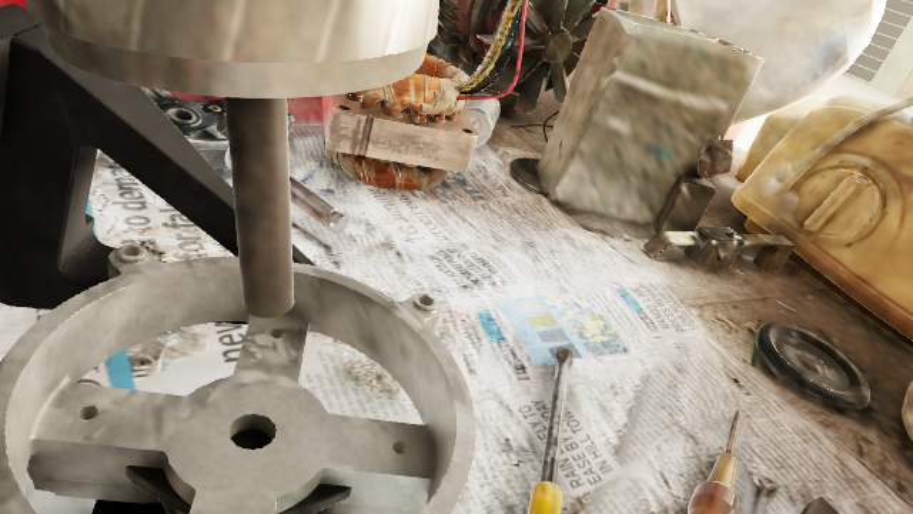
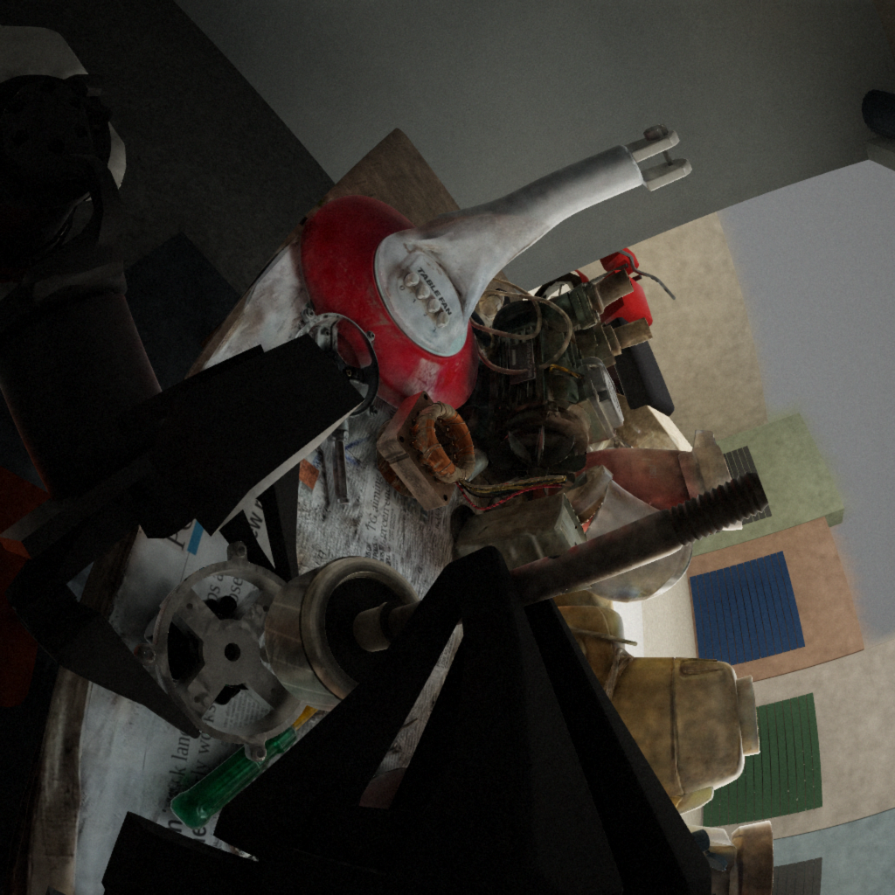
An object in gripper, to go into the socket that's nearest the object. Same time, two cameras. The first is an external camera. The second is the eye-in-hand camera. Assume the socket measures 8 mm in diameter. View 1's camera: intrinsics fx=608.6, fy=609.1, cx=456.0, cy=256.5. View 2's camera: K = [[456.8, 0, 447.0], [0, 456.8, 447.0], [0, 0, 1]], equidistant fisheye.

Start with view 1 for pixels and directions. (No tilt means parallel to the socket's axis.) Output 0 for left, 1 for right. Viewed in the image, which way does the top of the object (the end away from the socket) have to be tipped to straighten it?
1
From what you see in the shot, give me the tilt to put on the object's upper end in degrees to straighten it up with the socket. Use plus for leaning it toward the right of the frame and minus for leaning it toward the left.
9°
